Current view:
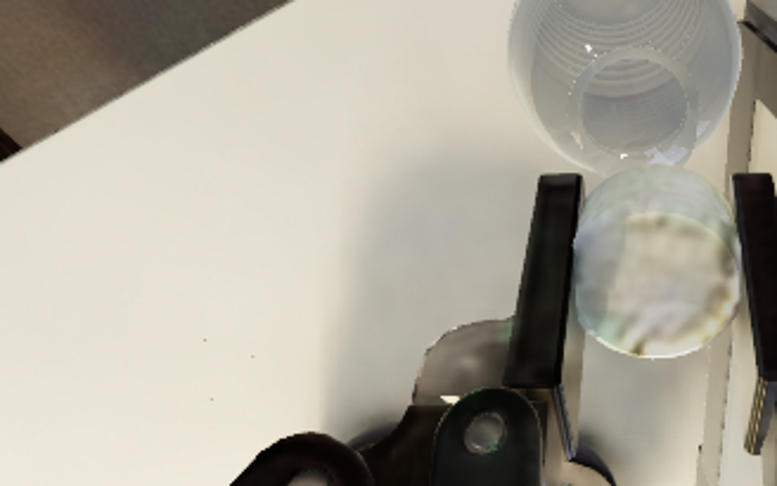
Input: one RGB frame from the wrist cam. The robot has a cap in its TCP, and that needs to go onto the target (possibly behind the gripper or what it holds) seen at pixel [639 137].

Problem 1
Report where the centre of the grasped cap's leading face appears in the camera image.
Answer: (655, 239)
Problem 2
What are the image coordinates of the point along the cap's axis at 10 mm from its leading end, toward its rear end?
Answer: (656, 272)
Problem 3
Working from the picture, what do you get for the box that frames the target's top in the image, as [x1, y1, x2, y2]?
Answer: [580, 83, 696, 187]
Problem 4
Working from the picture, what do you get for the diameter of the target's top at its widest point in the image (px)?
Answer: 116
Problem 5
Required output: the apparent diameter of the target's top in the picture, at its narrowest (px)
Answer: 103
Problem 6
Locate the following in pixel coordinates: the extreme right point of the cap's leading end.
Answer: (737, 227)
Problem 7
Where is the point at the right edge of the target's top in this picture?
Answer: (696, 126)
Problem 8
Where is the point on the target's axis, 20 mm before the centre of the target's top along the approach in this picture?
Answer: (647, 186)
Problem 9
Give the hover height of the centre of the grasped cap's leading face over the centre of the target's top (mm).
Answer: 34
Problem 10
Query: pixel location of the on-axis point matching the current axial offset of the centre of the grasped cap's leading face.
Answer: (655, 229)
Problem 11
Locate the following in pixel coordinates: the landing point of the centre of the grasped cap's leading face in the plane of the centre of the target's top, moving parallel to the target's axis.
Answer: (638, 145)
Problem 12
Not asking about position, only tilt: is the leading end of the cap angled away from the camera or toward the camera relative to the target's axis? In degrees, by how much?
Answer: 7° away
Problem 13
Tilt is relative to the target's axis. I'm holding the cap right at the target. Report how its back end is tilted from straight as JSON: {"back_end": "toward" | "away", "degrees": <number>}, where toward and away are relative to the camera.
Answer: {"back_end": "toward", "degrees": 7}
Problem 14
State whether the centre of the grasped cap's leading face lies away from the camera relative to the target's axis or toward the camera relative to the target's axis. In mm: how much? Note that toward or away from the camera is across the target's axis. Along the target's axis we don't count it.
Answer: 2 mm away
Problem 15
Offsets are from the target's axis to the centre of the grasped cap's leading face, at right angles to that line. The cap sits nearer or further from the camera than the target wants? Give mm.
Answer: Further, 2 mm.
